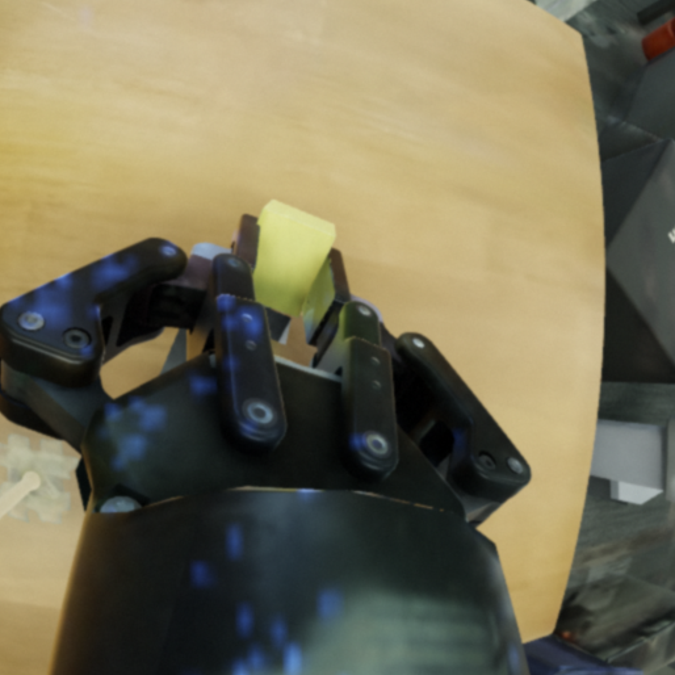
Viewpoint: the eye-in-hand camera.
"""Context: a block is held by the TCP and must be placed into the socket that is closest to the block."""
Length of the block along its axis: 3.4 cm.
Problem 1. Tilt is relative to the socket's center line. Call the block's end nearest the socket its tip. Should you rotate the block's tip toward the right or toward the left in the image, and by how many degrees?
Toward the left, 4°
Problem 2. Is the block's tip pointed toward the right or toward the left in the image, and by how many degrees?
Toward the right, 4°
